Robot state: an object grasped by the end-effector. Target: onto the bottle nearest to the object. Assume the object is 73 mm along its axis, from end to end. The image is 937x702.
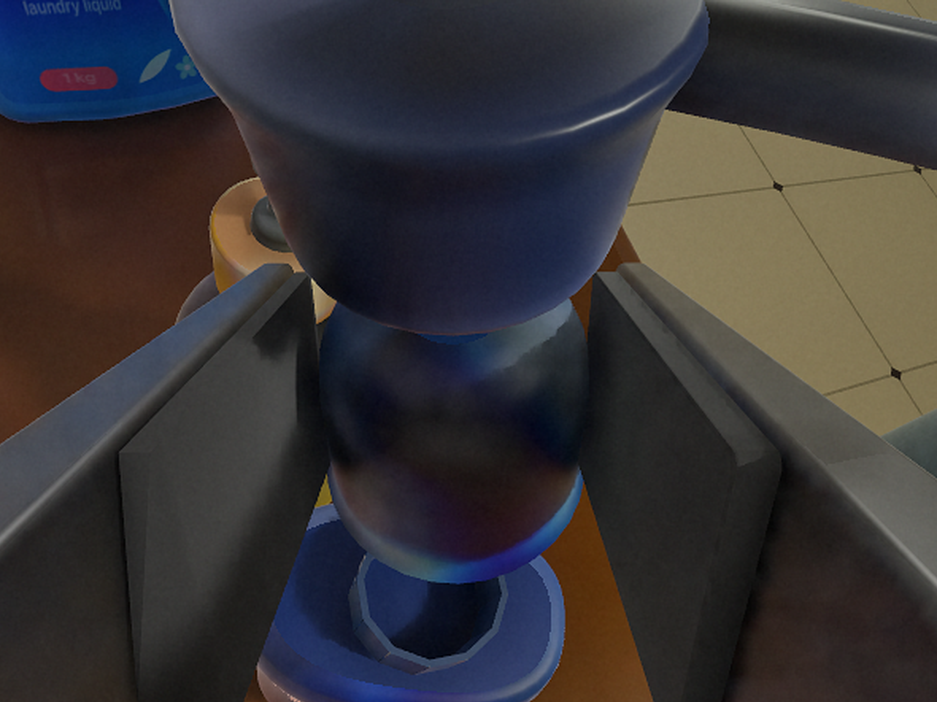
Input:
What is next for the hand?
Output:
Tilt the object's tail end 15.0° to the right and 2.1° toward the bottom of the picture, pivoting on its leading end. Move the object 5.5 mm to the right and 12.6 mm toward the bottom of the picture. Then slide it straight on.
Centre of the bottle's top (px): (434, 586)
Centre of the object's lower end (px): (456, 456)
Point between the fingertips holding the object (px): (455, 371)
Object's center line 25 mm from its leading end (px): (454, 371)
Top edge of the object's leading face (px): (456, 349)
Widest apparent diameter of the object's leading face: 258 px
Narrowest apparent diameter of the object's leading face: 232 px
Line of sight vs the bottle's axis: 17.7°
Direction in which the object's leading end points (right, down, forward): [-0.01, 0.43, 0.90]
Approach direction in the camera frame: [-0.27, 0.39, 0.88]
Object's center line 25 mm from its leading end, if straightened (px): (505, 381)
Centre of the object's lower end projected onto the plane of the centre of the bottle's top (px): (410, 526)
